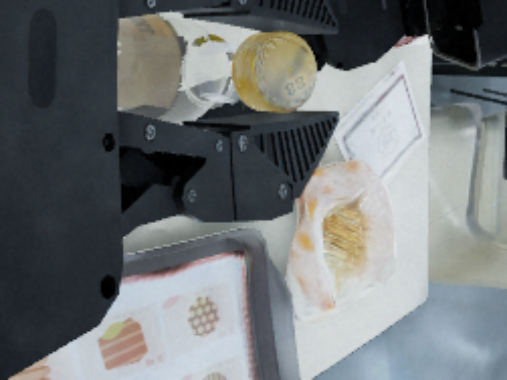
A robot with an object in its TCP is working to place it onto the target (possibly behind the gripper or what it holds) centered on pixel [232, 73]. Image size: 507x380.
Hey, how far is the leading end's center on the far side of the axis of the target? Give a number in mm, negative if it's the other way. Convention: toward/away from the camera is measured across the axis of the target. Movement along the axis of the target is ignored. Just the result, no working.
-0.1
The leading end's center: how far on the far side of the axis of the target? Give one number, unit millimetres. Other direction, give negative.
-0.1
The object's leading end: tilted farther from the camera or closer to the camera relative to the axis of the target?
farther
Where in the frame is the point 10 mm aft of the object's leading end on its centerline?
(277, 71)
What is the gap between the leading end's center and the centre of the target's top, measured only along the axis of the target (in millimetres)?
19.1
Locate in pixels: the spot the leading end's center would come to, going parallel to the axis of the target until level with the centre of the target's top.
(232, 70)
